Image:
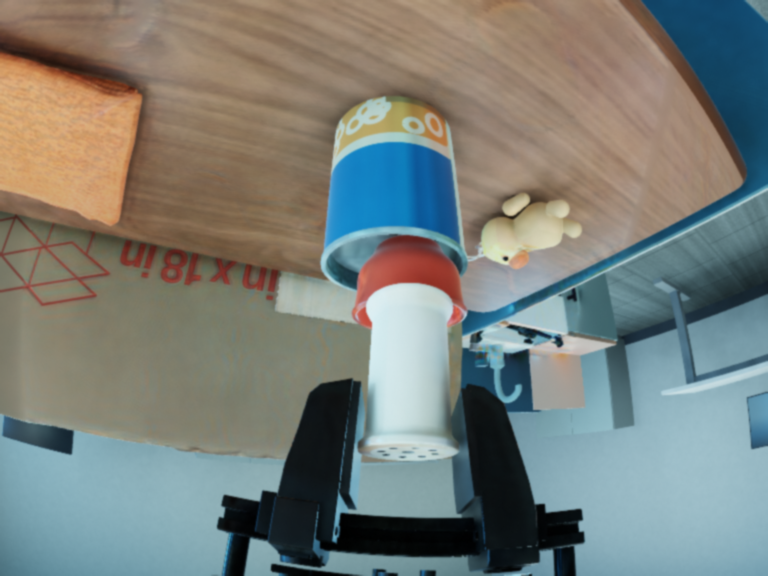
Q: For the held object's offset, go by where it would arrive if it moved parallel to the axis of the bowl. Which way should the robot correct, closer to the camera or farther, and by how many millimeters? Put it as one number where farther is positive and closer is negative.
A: +26 mm

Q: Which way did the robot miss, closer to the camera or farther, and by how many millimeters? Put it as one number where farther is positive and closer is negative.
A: -26 mm

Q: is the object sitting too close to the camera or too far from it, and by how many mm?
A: too close to the camera, 26 mm

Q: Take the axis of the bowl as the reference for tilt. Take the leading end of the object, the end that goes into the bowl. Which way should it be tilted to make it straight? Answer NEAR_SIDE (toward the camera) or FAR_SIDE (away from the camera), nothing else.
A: NEAR_SIDE

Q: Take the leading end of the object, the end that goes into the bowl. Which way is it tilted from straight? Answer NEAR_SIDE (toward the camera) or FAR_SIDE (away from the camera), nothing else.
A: FAR_SIDE

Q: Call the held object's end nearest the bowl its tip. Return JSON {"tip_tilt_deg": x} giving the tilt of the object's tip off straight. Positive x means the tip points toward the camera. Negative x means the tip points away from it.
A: {"tip_tilt_deg": -12}
